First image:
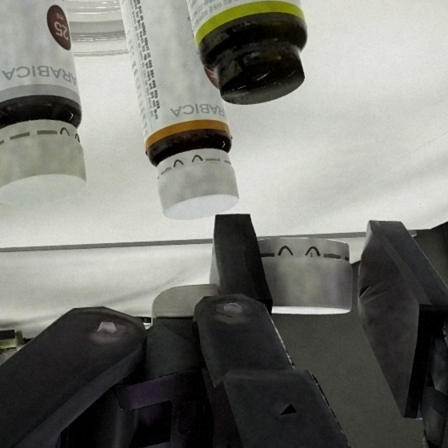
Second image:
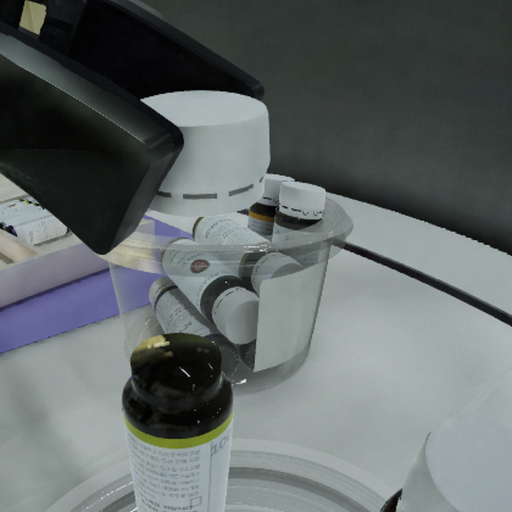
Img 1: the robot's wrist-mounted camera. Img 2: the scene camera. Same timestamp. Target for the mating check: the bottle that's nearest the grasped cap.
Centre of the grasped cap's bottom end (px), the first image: [297, 244]
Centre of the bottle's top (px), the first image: [262, 86]
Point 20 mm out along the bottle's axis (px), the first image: [283, 174]
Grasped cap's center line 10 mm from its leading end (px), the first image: [297, 293]
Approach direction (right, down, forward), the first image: [-0.18, -0.93, 0.33]
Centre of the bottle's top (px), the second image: [175, 356]
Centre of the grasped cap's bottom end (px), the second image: [198, 186]
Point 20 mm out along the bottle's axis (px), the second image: [169, 262]
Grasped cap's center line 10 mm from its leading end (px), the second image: [194, 127]
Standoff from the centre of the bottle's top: 34 mm
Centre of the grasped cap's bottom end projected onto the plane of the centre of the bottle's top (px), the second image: [204, 362]
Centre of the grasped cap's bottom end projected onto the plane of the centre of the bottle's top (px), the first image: [263, 97]

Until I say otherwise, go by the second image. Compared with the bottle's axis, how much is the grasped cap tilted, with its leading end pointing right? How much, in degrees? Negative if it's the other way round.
0

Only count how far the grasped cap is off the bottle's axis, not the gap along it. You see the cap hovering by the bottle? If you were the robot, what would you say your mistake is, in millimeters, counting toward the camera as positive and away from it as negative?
+2 mm

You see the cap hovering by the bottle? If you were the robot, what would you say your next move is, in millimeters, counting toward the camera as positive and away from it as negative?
-2 mm

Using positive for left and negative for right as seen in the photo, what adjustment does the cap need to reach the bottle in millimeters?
+6 mm

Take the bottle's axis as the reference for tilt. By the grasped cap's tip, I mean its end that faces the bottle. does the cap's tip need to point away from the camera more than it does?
no

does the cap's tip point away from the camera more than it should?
yes

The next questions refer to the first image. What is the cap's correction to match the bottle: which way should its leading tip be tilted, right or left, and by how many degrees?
Left, 13 degrees

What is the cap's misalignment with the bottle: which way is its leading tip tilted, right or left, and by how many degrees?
Right, 13 degrees
